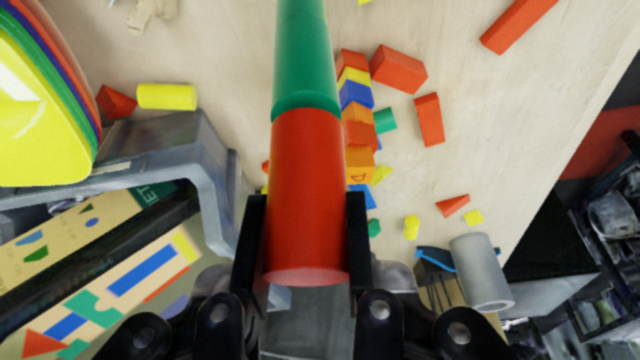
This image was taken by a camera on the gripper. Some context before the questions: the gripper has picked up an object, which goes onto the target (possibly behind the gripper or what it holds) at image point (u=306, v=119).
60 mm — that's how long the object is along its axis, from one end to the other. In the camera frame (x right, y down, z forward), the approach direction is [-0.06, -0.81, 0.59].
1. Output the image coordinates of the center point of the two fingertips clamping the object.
(308, 208)

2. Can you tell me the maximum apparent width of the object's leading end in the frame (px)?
72

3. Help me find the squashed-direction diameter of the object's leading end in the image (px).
43

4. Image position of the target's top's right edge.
(342, 118)

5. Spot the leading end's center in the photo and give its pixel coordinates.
(307, 130)

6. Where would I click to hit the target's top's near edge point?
(304, 90)

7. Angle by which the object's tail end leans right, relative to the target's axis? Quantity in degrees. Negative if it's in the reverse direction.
-2.6

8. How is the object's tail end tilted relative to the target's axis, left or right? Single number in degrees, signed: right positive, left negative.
-2.6

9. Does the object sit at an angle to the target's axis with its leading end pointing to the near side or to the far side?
near side

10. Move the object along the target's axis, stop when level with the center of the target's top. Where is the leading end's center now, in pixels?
(306, 123)

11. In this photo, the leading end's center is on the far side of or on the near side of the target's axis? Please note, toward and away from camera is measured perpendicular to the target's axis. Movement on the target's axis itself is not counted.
far side

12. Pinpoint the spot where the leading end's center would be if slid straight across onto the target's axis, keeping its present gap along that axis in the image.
(306, 127)
